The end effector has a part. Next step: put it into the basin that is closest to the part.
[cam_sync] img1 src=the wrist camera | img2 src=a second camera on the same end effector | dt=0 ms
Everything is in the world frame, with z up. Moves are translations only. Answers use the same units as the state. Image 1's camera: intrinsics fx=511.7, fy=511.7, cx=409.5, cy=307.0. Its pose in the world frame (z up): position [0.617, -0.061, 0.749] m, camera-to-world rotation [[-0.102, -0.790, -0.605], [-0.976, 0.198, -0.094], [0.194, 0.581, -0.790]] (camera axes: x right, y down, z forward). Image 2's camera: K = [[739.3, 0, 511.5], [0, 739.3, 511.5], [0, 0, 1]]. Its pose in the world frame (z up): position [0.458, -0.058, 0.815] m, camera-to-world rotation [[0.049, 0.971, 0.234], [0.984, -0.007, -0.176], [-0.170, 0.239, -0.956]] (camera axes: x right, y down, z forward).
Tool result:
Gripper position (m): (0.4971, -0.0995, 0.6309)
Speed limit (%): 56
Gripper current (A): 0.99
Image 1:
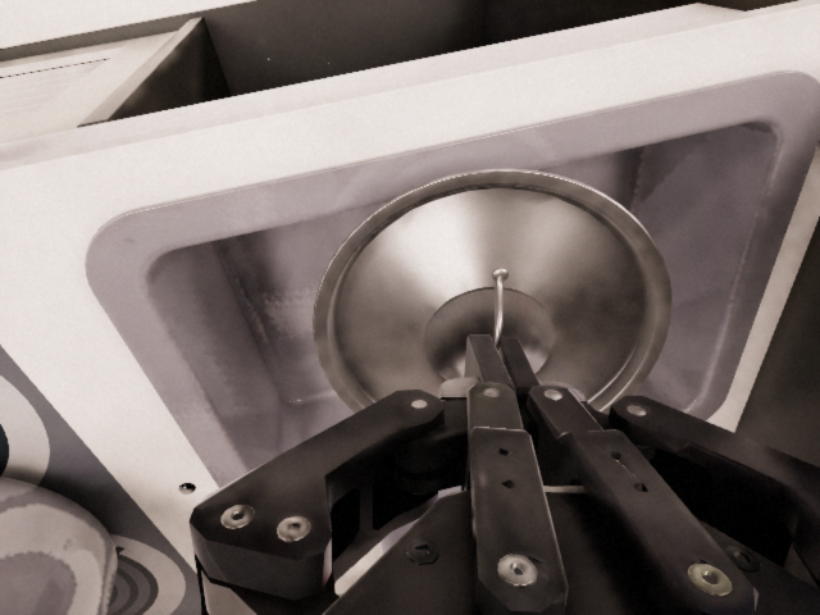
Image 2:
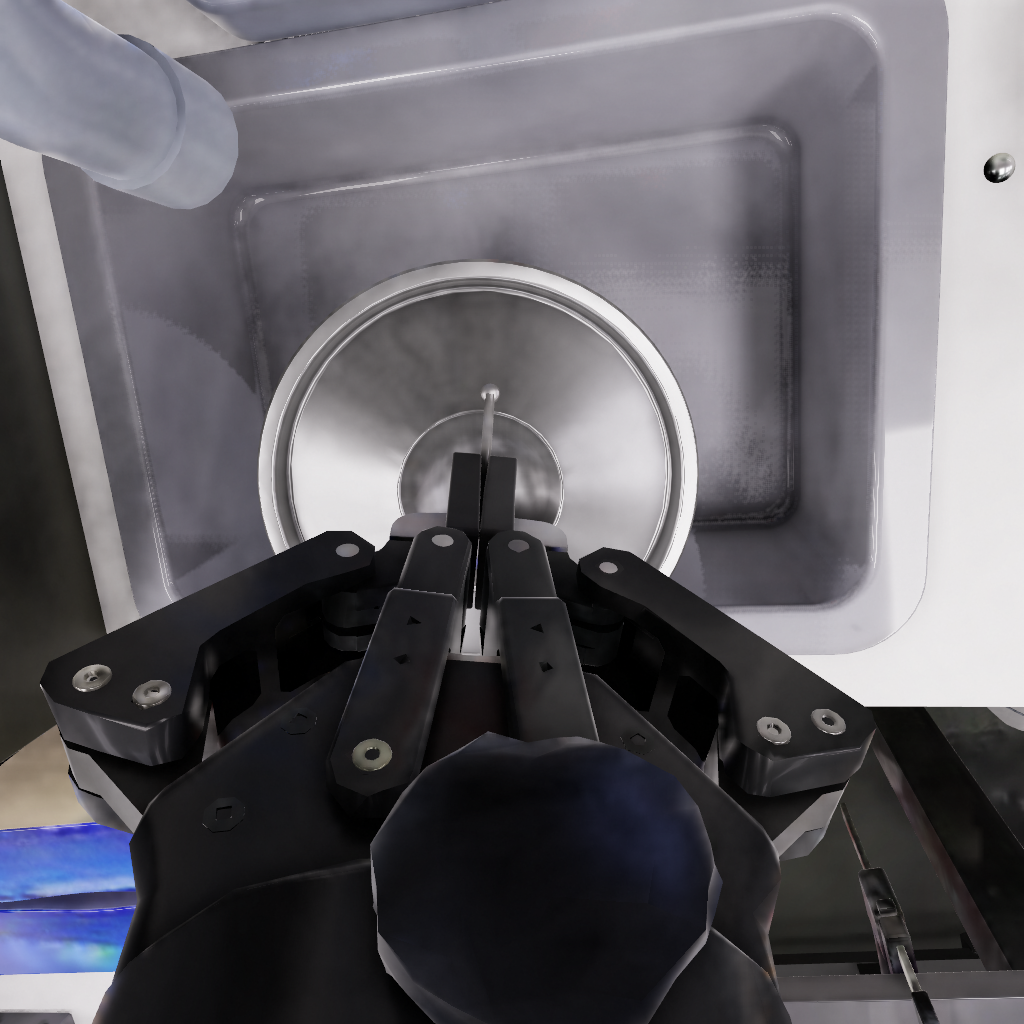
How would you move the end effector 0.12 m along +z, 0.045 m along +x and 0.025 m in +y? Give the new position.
(0.5421, -0.0745, 0.7509)
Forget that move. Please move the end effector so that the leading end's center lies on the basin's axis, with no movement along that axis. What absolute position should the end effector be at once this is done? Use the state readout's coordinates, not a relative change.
(0.4646, -0.1050, 0.6309)
